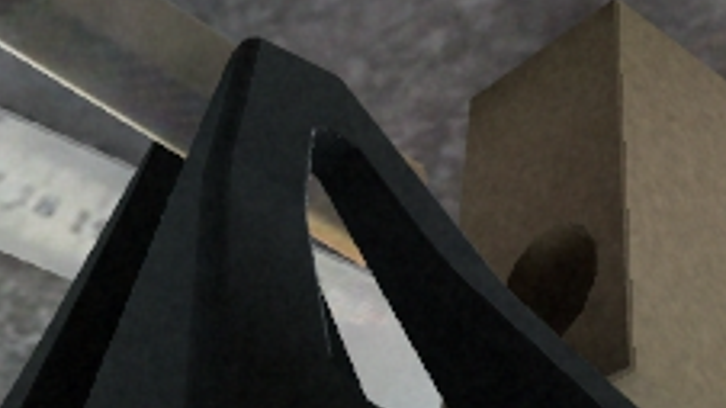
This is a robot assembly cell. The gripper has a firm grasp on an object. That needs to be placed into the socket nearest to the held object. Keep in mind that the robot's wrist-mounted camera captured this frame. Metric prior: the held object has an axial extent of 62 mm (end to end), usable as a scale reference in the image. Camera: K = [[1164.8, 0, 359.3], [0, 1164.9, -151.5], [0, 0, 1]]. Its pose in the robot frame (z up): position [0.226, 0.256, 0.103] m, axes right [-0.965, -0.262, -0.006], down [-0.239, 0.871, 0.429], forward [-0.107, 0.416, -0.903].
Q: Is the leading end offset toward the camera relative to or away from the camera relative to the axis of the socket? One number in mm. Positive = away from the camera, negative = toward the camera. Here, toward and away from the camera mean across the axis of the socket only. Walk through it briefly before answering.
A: Leading end at (391, 214), socket at (547, 286)
Gap along the axis ≈ 17.8 mm
Pushed straight in, it lands at (498, 283)
Its miss has a component of 43.4 px away from the camera
Scale that way ≈ 4.69 px/mm
Offset = 43.4 / 4.69 = 9.3 mm
=> 9.3
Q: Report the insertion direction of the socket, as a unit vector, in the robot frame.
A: [-0.91, 0.41, 0.00]
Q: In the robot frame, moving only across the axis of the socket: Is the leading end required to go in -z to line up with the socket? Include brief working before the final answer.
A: Move down in the image ≈ -2.9 mm, along [0.34, 0.75, 0.56]
Move away from the camera ≈ -9.2 mm, along [0.23, 0.51, -0.83]
z: -2.9 × 0.56 + -9.2 × -0.83 = 6.0 mm
=> No
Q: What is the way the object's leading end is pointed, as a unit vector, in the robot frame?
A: [-0.92, 0.40, -0.01]
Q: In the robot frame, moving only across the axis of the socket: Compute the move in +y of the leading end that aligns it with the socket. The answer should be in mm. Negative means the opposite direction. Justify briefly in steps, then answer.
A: Move down in the image ≈ -2.9 mm, along [0.34, 0.75, 0.56]
Move away from the camera ≈ -9.2 mm, along [0.23, 0.51, -0.83]
y: -2.9 × 0.75 + -9.2 × 0.51 = -6.9 mm
=> -6.9
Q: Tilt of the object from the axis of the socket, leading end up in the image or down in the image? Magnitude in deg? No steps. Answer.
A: Up, 1 deg
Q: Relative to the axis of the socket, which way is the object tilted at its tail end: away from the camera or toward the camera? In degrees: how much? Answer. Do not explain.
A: 0 deg
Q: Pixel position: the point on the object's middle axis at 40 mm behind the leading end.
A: (117, 44)
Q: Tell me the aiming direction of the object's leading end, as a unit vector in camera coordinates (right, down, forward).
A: [0.78, 0.57, 0.27]
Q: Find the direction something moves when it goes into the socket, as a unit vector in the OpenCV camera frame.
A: [0.77, 0.58, 0.27]
